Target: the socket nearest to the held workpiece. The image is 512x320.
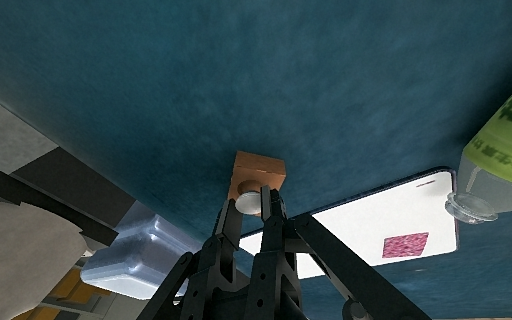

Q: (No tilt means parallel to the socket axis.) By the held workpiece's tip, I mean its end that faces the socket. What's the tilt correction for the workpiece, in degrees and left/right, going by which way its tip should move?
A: 7° right

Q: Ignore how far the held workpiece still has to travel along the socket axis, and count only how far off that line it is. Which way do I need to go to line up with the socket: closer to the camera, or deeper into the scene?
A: Deeper into the scene.

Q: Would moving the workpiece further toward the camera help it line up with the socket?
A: No

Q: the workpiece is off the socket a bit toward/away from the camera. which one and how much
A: toward, 8.2 mm
